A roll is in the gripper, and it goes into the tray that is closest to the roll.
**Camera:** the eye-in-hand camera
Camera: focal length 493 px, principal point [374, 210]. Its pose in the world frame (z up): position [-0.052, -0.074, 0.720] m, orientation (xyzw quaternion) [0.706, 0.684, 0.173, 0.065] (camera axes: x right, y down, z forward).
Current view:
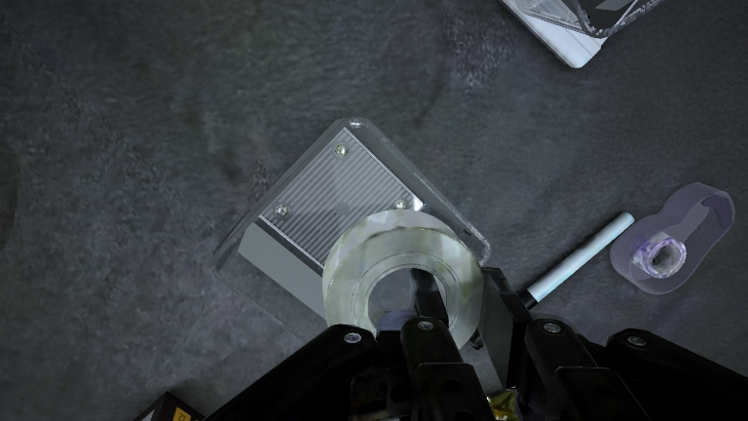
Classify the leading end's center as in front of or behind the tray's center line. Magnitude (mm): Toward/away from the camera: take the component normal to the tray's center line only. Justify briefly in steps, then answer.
Leading end at [397, 278], tray at [356, 259]
Gap along the axis ≈ 54.5 mm
Pushed straight in, it lands at [373, 225]
Its miss has a component of 25.9 px toward the viewer
Scale that way ≈ 1.95 px/mm
Offset = 25.9 / 1.95 = 13.3 mm
Answer: In front, 13.3 mm
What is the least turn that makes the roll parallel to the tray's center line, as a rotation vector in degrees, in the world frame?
[0, 1, 0]
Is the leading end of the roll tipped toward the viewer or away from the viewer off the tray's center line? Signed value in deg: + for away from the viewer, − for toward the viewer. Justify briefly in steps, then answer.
If it were straight, the roll would be seen about 30° from end-on
It's seen about 28° from end-on
Its rear end leans 30 - 28 = 2° toward the viewer, so its leading end points away from the viewer
Answer: +2
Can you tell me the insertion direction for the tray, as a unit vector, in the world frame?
[0.00, 0.00, -1.00]
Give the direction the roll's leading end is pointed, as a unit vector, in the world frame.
[0.02, 0.01, -1.00]
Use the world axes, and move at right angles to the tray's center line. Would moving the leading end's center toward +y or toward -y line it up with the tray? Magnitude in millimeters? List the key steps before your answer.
Move to the right ≈ -12.9 mm, along [-0.30, 0.95, 0.00]
Move away from the viewer ≈ 13.3 mm, along [0.95, 0.30, 0.00]
y: -12.9 × 0.95 + 13.3 × 0.3 = -8.3 mm
Answer: -y, 8.3 mm
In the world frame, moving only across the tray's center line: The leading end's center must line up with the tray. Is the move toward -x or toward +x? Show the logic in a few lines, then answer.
Move to the right ≈ -12.9 mm, along [-0.30, 0.95, 0.00]
Move away from the viewer ≈ 13.3 mm, along [0.95, 0.30, 0.00]
x: -12.9 × -0.3 + 13.3 × 0.95 = 16.5 mm
Answer: +x
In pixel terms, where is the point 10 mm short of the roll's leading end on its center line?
[402, 291]
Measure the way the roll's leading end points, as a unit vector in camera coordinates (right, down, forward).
[-0.15, -0.31, 0.94]
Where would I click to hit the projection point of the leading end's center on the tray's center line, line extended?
[374, 320]
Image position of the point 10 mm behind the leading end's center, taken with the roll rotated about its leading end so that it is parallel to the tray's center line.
[402, 292]
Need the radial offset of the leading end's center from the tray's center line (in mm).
18.5 mm
